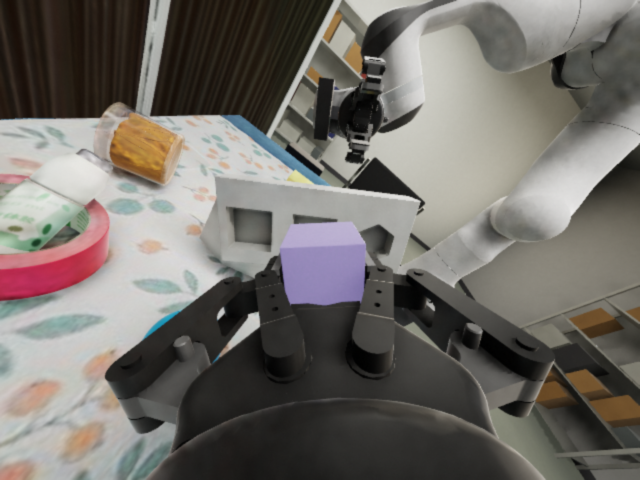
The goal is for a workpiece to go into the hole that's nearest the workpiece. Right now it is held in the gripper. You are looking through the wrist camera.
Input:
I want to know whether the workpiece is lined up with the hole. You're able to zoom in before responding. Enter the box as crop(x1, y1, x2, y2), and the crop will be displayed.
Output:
crop(240, 170, 410, 340)
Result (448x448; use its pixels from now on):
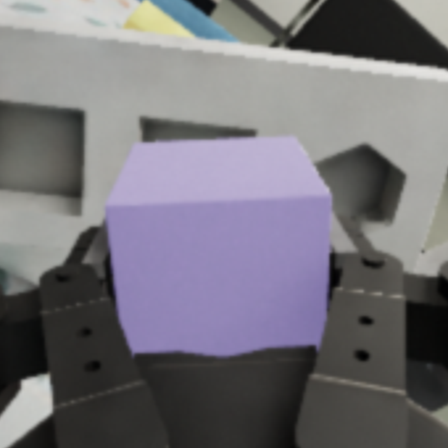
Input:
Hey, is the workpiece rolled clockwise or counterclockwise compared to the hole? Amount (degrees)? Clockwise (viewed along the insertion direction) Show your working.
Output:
Across its leading end, its midline runs from (140, 216) to (294, 209)
Matched to the hole, that would run from (140, 204) to (292, 221)
So it's rolled about 9° counterclockwise
=> Counterclockwise, 9°
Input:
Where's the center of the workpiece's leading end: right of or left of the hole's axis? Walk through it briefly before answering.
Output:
Leading end at (217, 212), hole at (192, 177)
Gap along the axis ≈ 61.5 mm
Pushed straight in, it lands at (213, 151)
Its miss has a component of 21.5 px right
Scale that way ≈ 2.26 px/mm
Offset = 21.5 / 2.26 = 9.5 mm
=> Right
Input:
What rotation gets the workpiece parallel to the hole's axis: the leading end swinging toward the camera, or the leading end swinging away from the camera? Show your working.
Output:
Leading end at (217, 212)
50 mm back along its center line: (222, 298)
If it were straight, that would be at (222, 305)
The difference has a component of 7.0 px toward the camera
At about 3.52 px/mm, that's 7.0 / 3.52 = 2.0 mm
Its rear end leans asin(2.0 / 50) = 2° that way, so its leading end points away from the camera
=> Toward
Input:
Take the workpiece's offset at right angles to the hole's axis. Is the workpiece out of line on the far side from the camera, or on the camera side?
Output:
On the camera side, 12.5 mm.
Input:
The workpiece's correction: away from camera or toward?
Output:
Away from the camera.
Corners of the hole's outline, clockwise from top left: (139, 116), (257, 129), (240, 233), (131, 222)
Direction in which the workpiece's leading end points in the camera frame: [-0.01, -0.35, 0.94]
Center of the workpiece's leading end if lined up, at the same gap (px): (188, 246)
